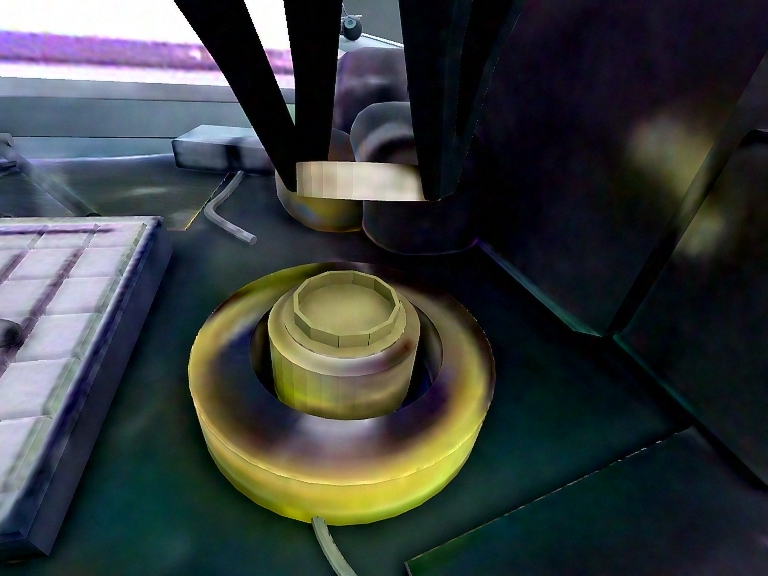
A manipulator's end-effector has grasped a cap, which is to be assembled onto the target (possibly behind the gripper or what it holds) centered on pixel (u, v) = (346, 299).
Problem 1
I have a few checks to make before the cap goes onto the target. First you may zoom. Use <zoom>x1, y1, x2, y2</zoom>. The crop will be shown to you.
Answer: <zoom>250, 130, 510, 390</zoom>
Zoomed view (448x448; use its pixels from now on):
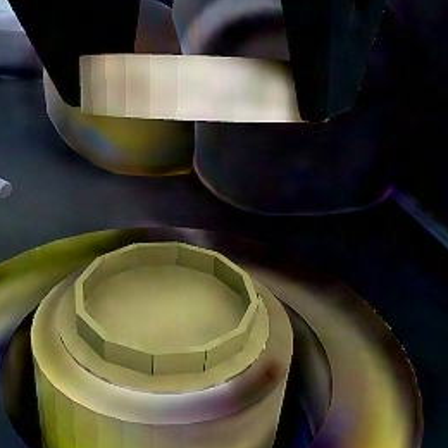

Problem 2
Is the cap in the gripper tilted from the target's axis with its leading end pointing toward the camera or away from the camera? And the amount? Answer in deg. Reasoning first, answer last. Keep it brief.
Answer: If it were straight, the cap would be seen about 67° from end-on
It's seen about 88° from end-on
Its top leans 88 - 67 = 21° away from the camera, so its leading end points toward the camera
So: toward, 21°

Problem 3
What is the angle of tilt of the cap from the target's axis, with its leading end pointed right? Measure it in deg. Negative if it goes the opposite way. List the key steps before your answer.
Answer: Leading end at [205, 115]
10 mm back along its center line: [207, 52]
If it were straight, that would be at [210, 55]
The difference has a component of 2.9 px left
At about 6.33 px/mm, that's 2.9 / 6.33 = 0.5 mm
Its top leans asin(0.5 / 10) = 3° that way, so its leading end points right
So: 3

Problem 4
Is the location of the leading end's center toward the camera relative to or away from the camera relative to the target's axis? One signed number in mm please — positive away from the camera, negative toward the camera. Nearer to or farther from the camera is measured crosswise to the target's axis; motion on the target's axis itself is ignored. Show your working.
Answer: Leading end at [205, 115], target at [166, 291]
Gap along the axis ≈ 32.9 mm
Pushed straight on, it lands at [192, 277]
Its miss has a component of 16.3 px away from the camera
Scale that way ≈ 3.16 px/mm
Offset = 16.3 / 3.16 = 5.2 mm
So: 5.2
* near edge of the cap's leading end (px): [205, 120]
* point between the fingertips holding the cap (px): [204, 108]
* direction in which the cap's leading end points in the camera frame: [-0.03, 0.97, 0.26]
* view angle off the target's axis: 52°
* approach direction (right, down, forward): [-0.10, 0.81, 0.58]
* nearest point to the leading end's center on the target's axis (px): [175, 126]
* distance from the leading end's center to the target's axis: 7.0 mm
